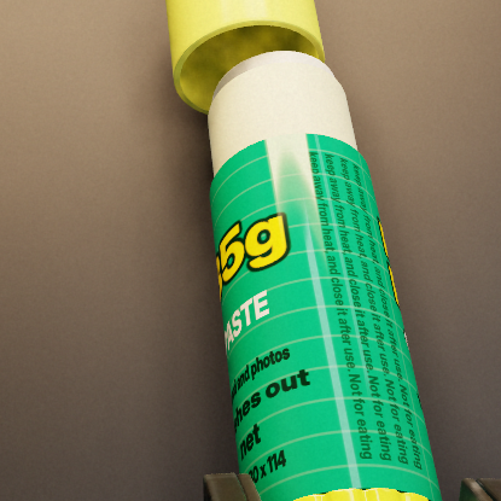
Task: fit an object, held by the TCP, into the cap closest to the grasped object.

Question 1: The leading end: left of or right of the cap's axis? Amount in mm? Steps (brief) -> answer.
Leading end at x=274, y=97, cap at x=248, y=72
Gap along the axis ≈ 5.8 mm
Pushed straight in, it lands at x=270, y=74
Its miss has a component of 21.0 px right
Scale that way ≈ 5.08 px/mm
Offset = 21.0 / 5.08 = 4.1 mm
Answer: 4.1 mm right
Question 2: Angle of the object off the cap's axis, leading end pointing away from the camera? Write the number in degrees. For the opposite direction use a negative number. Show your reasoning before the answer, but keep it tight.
If it were straight, the object would be seen about 53° from end-on
It's seen about 44° from end-on
Its back end leans 53 - 44 = 9° towards the camera, so its leading end points away from the camera
Answer: 9
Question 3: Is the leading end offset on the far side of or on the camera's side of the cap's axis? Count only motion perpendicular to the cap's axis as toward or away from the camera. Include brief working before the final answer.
Leading end at x=274, y=97, cap at x=248, y=72
Gap along the axis ≈ 5.8 mm
Pushed straight in, it lands at x=270, y=74
Its miss has a component of 5.2 px away from the camera
Scale that way ≈ 3.15 px/mm
Offset = 5.2 / 3.15 = 1.7 mm
Answer: Far side
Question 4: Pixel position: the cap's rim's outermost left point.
x=180, y=85
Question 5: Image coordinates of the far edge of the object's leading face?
x=280, y=140
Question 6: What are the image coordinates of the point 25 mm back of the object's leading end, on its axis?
x=289, y=191
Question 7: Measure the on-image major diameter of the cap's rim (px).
141
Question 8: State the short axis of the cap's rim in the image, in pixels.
87
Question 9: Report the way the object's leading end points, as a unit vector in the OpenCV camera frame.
[-0.02, -0.81, 0.58]
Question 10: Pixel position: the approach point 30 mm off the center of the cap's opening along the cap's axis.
x=267, y=198
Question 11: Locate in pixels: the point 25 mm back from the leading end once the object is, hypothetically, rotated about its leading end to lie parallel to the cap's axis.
x=290, y=203
